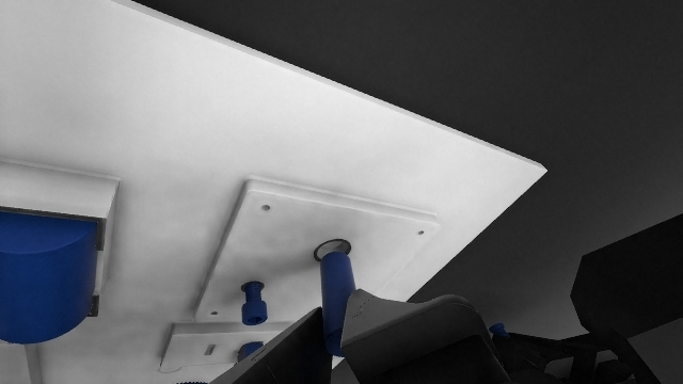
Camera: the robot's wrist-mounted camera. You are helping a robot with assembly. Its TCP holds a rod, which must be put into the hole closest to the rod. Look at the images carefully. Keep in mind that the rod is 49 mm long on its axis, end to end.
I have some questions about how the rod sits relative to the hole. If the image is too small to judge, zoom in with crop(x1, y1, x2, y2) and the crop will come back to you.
crop(220, 190, 410, 380)
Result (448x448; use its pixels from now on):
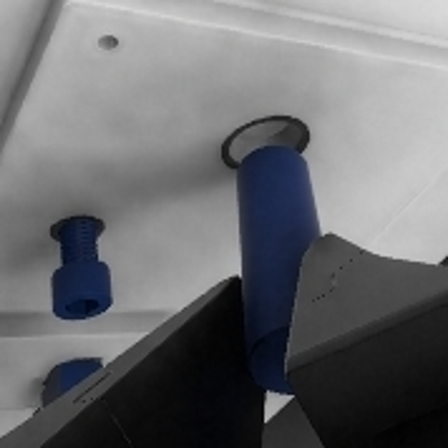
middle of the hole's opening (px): [266, 144]
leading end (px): [272, 173]
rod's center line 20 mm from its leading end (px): [280, 237]
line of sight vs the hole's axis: 56°
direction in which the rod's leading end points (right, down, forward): [-0.10, -0.42, 0.90]
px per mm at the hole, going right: 4.4
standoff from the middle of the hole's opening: 0.0079 m
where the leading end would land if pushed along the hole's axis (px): [264, 144]
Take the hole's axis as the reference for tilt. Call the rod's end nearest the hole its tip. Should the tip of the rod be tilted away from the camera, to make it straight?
No
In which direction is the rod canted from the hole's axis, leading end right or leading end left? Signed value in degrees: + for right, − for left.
5
